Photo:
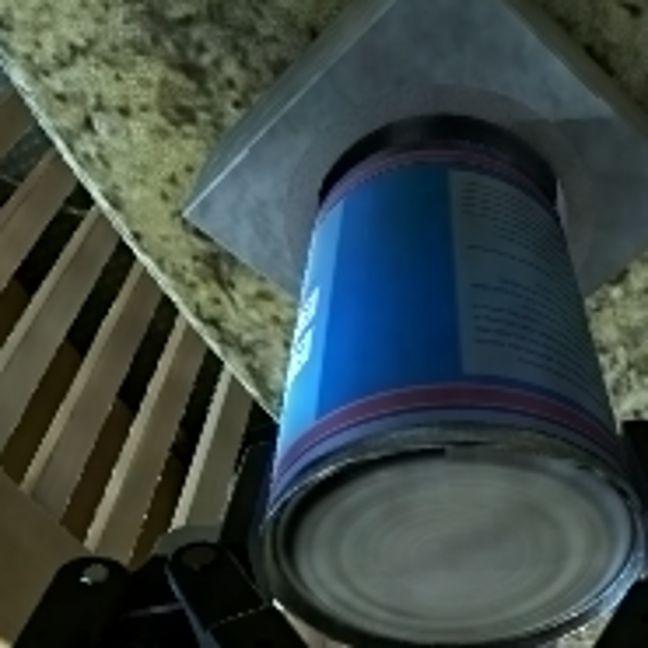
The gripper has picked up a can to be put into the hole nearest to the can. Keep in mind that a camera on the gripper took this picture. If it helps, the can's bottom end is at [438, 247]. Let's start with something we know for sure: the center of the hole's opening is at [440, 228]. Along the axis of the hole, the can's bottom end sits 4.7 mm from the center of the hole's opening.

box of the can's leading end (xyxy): [315, 137, 560, 341]
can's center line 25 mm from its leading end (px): [440, 298]
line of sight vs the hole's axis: 33°
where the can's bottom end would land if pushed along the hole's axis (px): [437, 238]
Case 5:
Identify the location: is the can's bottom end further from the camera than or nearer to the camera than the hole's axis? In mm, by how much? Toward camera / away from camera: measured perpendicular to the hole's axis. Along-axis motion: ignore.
4 mm further
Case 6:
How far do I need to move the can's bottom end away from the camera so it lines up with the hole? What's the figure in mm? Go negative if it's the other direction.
-4
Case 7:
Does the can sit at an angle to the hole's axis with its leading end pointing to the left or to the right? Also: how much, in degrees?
1° right
